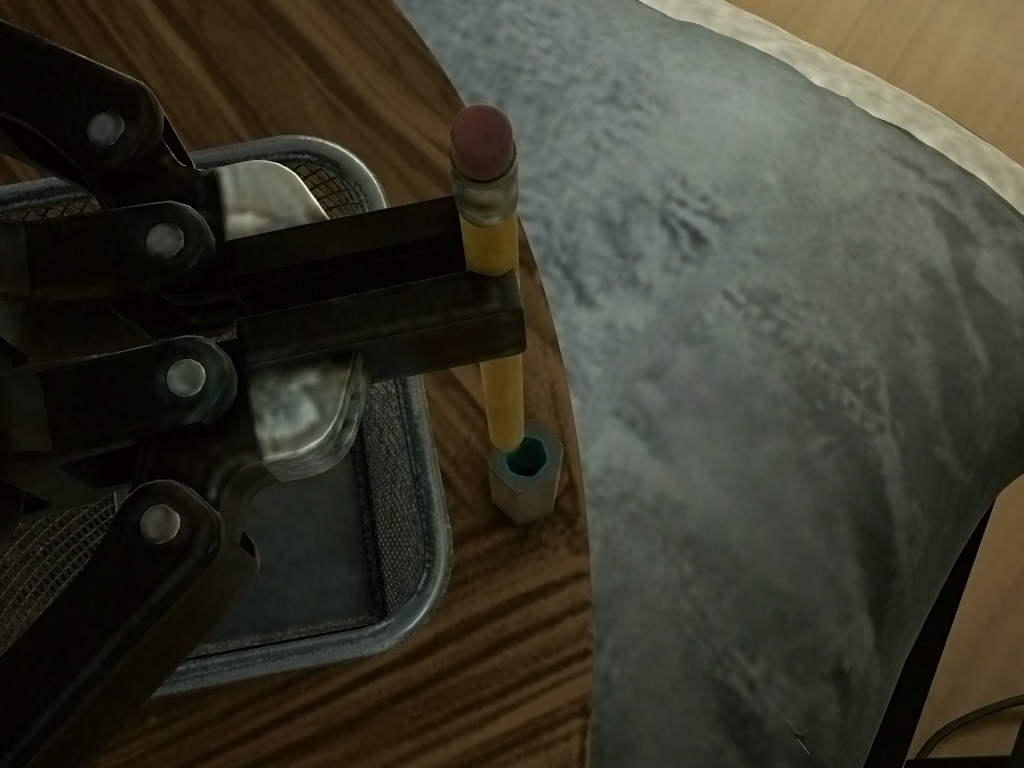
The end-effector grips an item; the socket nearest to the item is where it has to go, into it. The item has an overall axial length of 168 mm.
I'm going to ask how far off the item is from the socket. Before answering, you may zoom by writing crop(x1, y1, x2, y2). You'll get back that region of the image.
crop(430, 410, 550, 530)
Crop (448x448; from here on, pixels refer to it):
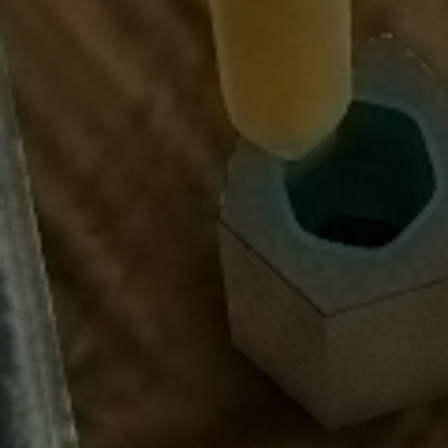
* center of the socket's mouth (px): [357, 173]
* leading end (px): [291, 152]
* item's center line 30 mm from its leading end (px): [282, 36]
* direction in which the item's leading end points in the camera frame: [0.02, 0.25, 0.97]
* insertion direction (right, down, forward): [0.01, 0.25, 0.97]

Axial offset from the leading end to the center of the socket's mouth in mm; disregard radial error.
Can't tell exactly when looking along the axis: about 0 to 15 mm. A side view would settle it.
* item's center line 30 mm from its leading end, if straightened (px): [285, 39]
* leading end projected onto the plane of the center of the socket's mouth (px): [293, 177]

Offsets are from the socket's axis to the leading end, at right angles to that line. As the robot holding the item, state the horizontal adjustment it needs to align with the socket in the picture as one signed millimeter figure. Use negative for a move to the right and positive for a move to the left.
-3.9 mm

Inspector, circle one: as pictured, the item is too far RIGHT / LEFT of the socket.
Left
